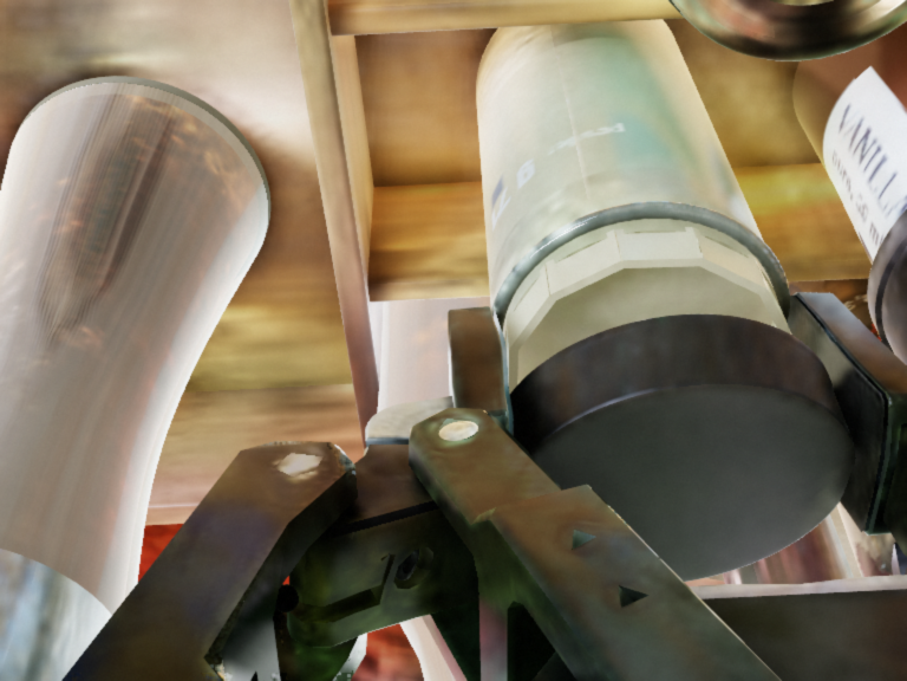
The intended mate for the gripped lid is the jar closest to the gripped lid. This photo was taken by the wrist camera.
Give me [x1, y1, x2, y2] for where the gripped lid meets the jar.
[360, 150, 850, 640]
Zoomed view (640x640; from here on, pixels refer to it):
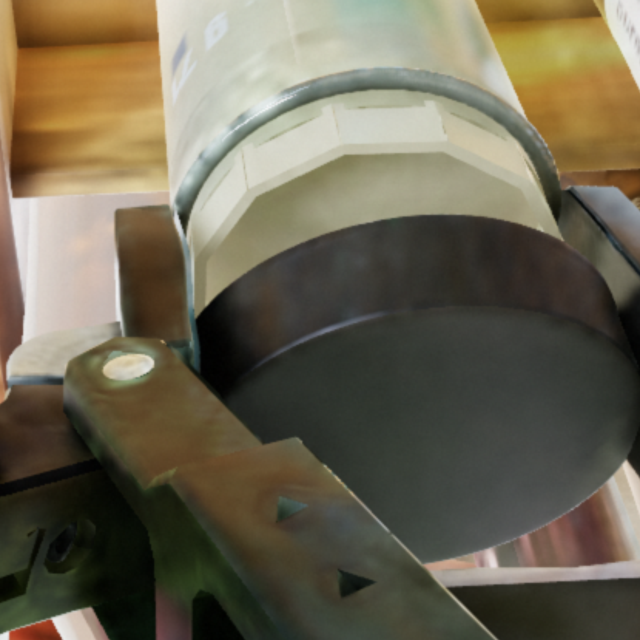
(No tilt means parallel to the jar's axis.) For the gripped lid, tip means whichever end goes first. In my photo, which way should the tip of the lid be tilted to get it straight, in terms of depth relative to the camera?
Away from the camera
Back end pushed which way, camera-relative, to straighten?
Toward the camera.
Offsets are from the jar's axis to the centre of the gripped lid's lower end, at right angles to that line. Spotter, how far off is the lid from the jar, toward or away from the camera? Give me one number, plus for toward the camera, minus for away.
-2.6 mm
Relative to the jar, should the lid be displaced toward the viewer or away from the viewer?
Toward the viewer
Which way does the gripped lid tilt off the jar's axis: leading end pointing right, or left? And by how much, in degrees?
0°
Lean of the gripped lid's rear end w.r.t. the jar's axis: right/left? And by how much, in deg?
0°
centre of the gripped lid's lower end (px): (390, 367)
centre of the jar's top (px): (375, 292)
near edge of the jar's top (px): (340, 144)
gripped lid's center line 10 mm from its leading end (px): (408, 440)
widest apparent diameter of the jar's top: 377 px
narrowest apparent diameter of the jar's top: 274 px
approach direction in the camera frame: [-0.01, -0.64, 0.77]
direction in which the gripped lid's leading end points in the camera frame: [-0.06, -0.74, 0.67]
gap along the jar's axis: 9.9 mm
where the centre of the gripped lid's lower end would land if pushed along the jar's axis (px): (377, 308)
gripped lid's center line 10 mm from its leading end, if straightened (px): (406, 432)
